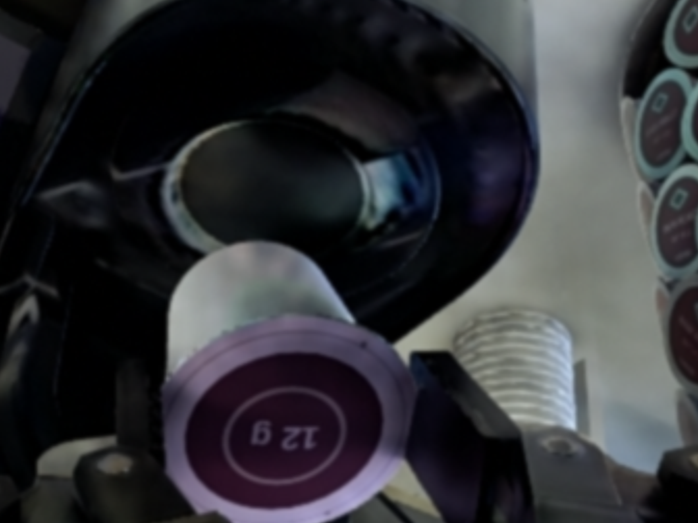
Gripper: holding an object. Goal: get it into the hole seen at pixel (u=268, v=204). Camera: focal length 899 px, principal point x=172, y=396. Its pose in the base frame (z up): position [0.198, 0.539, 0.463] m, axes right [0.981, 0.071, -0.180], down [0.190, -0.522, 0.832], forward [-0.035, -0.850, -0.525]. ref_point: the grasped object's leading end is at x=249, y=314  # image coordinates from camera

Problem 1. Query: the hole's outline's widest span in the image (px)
211 px
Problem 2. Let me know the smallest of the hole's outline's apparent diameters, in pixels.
150 px
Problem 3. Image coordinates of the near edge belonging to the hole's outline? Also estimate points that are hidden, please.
x=282, y=121
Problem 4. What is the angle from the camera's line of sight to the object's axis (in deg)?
32 deg
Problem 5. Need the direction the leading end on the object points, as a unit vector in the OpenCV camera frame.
[-0.08, -0.58, 0.81]
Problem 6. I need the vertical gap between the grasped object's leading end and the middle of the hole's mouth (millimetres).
44.1 mm
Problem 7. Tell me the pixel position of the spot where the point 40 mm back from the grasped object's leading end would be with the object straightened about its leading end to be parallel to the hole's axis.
x=223, y=469
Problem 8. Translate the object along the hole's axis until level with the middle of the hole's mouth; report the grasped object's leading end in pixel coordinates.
x=273, y=176
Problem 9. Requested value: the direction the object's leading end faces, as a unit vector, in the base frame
[-0.22, -0.39, -0.90]
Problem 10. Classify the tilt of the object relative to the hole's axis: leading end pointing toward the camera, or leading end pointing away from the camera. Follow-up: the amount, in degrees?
Away, 23 deg
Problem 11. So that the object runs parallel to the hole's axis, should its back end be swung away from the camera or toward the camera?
Away
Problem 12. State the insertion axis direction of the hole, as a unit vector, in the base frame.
[0.00, 0.00, -1.00]
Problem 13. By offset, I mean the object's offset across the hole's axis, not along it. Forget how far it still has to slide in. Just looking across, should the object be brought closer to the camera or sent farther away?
farther away
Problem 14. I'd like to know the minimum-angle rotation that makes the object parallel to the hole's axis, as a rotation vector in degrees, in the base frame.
[23, -13, 0]
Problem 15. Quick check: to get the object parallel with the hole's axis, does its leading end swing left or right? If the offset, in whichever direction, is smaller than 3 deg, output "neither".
Right
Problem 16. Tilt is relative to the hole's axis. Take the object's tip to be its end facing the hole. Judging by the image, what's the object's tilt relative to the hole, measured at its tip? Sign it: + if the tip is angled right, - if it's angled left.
-13°
